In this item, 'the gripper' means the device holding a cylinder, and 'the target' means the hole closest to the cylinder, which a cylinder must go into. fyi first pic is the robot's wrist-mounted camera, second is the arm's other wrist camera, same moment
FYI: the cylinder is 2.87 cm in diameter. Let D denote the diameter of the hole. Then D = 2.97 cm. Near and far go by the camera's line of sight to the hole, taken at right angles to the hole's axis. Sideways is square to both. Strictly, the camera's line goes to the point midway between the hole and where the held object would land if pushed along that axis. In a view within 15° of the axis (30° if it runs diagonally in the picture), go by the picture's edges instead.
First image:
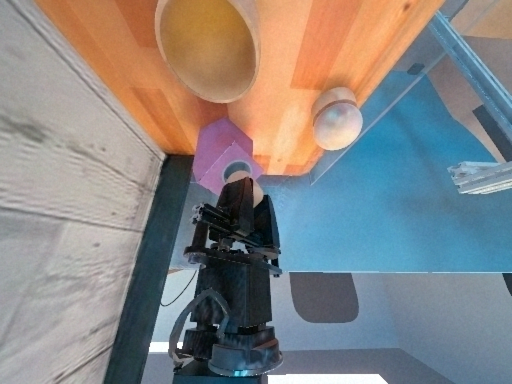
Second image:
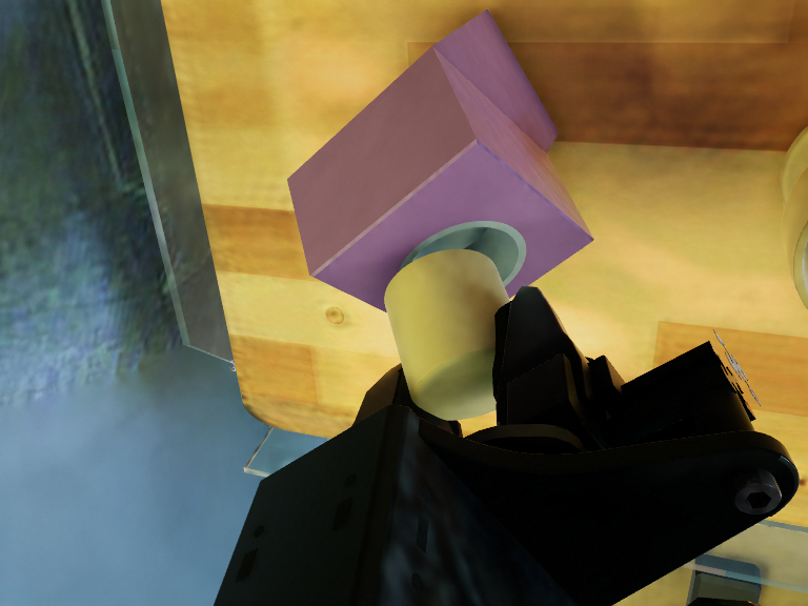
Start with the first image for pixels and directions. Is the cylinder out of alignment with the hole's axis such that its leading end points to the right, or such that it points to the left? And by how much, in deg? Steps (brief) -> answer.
Leading end at (239, 182)
10 mm back along its center line: (242, 187)
If it were straight, that would be at (242, 187)
The difference has a component of 0.3 px to the left
At about 0.99 px/mm, that's 0.3 / 0.99 = 0.3 mm
Its rear end leans asin(0.3 / 10) = 2° that way, so its leading end points to the right
Final answer: right, 2 degrees
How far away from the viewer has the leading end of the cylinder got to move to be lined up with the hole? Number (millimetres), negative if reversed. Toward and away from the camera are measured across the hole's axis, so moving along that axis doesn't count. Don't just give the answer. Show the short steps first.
The first image: leading end at (239, 182), hole at (237, 174)
The second image: leading end at (441, 289), hole at (462, 268)
Let g be the gap along the axis, d the offset away from the first image's camera, and s the offset to the right in the first image
s ≈ -3.2 mm
In the first image it looks 7.8 mm out along the axis: 0.56 g + 0.83 d + 0.01 s = 7.8
In the second image it looks 2.7 mm out along the axis: 0.8 g + 0.1 d + 0.59 s = 2.7
Solving: g = 5.0 mm, d = 6.1 mm
Final answer: -6.1
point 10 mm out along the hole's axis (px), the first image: (241, 179)
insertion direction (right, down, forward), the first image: [-0.42, -0.54, 0.73]
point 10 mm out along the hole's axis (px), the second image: (474, 299)
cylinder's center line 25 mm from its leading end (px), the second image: (470, 373)
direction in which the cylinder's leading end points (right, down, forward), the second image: [-0.23, -0.77, 0.60]
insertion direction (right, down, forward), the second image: [-0.25, -0.77, 0.58]
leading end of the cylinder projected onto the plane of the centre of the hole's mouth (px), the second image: (435, 273)
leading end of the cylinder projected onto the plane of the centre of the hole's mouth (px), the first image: (237, 180)
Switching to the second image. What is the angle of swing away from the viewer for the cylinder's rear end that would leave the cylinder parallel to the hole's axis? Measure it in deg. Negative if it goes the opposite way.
1
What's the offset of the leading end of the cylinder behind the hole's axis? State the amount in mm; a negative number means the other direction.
-2.0
